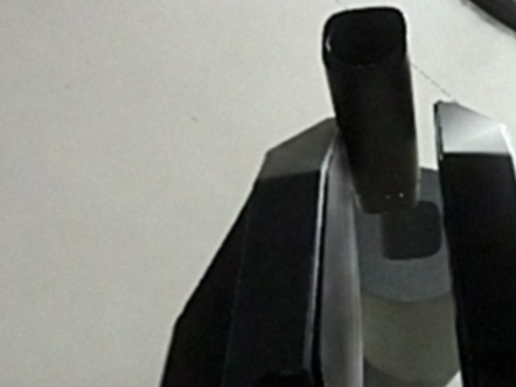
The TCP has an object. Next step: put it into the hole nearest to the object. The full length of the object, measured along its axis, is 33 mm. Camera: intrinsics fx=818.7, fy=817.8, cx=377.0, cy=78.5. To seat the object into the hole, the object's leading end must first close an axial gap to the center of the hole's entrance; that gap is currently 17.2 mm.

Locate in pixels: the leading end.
(387, 187)
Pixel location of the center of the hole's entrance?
(409, 229)
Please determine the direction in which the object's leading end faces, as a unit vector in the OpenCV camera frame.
[0.09, 0.65, 0.75]
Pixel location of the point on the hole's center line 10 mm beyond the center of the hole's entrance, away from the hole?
(406, 196)
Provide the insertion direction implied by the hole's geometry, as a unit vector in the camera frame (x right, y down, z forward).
[0.08, 0.66, 0.74]
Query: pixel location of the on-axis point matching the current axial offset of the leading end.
(403, 170)
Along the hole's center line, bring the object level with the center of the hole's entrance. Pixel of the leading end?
(395, 245)
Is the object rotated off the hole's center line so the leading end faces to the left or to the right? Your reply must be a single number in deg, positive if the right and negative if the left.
1
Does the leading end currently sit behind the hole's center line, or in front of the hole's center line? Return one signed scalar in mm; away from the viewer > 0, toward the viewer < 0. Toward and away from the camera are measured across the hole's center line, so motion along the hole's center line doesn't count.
-3
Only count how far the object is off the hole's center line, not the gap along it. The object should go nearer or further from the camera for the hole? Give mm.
Further, 3 mm.
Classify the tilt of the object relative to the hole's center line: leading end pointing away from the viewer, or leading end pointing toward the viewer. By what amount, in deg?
Away, 1°
